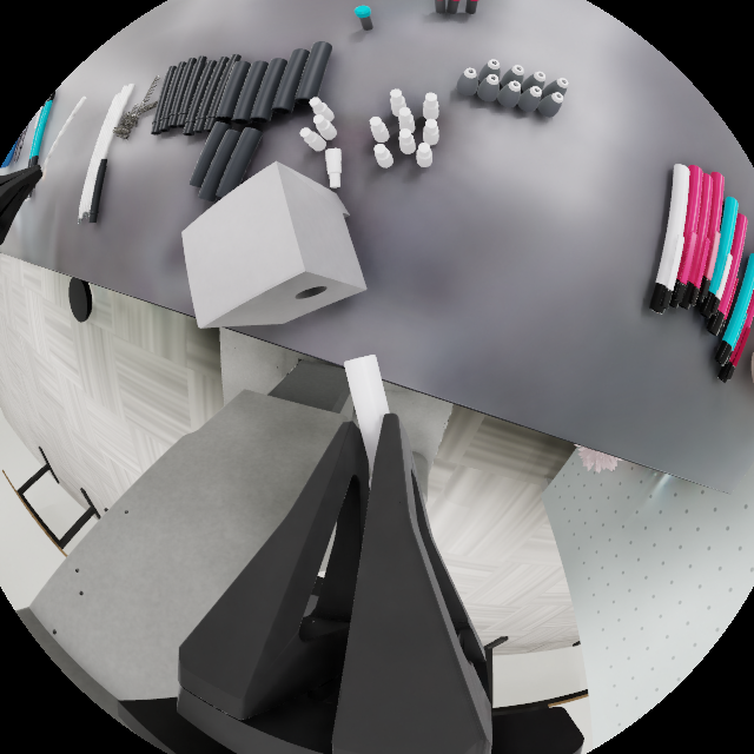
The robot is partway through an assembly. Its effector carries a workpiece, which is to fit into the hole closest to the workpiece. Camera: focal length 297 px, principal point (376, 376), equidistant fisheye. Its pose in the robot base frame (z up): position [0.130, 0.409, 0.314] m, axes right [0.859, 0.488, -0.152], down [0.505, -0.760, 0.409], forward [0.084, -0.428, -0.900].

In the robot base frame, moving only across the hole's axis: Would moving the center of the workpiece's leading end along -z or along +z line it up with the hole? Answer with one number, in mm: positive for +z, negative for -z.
+0.9
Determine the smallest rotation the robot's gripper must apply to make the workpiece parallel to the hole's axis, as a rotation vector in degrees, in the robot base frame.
[1, 3, 3]
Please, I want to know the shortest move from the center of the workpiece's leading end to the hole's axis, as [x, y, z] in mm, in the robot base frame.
[-5.4, -6.2, 0.9]
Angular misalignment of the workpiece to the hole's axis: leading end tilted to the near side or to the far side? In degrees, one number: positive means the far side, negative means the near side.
+1.5
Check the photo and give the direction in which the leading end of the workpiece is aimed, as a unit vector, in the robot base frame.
[-0.70, 0.65, -0.31]
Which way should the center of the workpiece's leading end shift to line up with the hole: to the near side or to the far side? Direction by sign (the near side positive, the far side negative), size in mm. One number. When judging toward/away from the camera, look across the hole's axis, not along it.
-2.1
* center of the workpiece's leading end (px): (359, 358)
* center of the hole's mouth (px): (310, 292)
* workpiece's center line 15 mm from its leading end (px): (371, 408)
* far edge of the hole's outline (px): (312, 296)
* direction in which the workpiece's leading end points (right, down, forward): [-0.23, -0.97, -0.06]
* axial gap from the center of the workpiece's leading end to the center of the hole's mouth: 23.2 mm
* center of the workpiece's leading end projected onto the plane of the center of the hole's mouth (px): (336, 283)
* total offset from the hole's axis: 8.3 mm
